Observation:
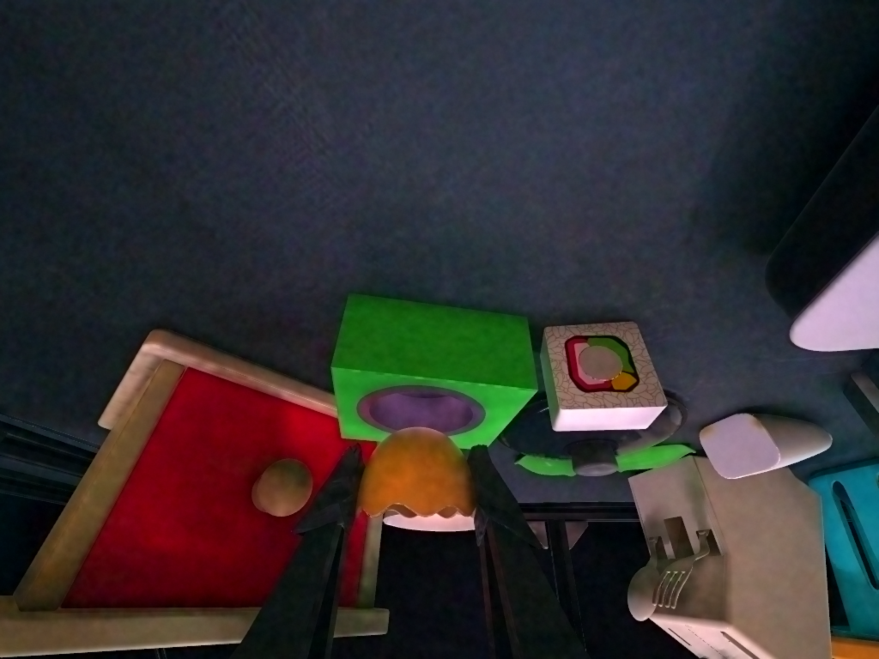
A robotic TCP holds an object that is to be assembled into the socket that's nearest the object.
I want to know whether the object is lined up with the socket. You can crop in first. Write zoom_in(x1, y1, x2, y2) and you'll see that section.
zoom_in(340, 330, 550, 540)
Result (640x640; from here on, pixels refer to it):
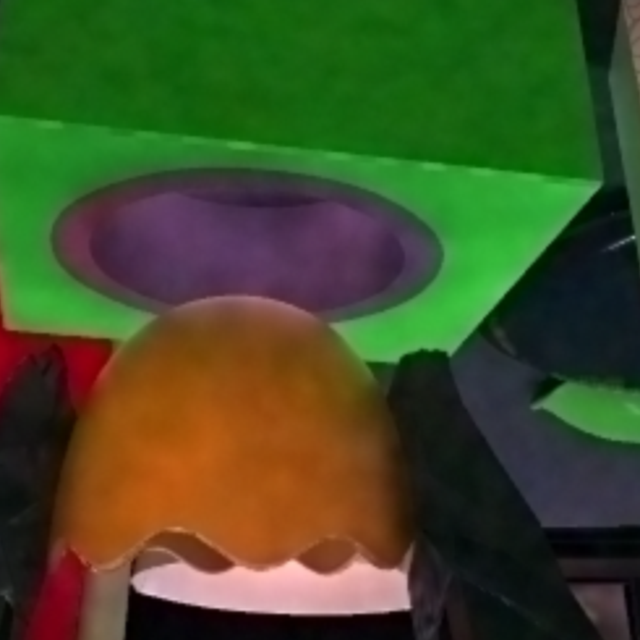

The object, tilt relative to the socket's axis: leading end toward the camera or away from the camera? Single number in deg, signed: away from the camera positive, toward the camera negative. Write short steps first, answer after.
If it were straight, the object would be seen about 69° from end-on
It's seen about 77° from end-on
Its back end leans 77 - 69 = 8° away from the camera, so its leading end points toward the camera
Answer: -8
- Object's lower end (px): (241, 300)
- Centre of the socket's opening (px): (247, 259)
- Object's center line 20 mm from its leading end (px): (234, 468)
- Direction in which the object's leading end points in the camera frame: [0.01, -0.87, 0.49]
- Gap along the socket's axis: 6.8 mm
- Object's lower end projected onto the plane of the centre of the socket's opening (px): (244, 251)
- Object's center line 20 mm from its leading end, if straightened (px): (230, 464)
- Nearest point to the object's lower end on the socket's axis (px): (244, 308)
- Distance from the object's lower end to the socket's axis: 2.8 mm
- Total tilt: 8 degrees
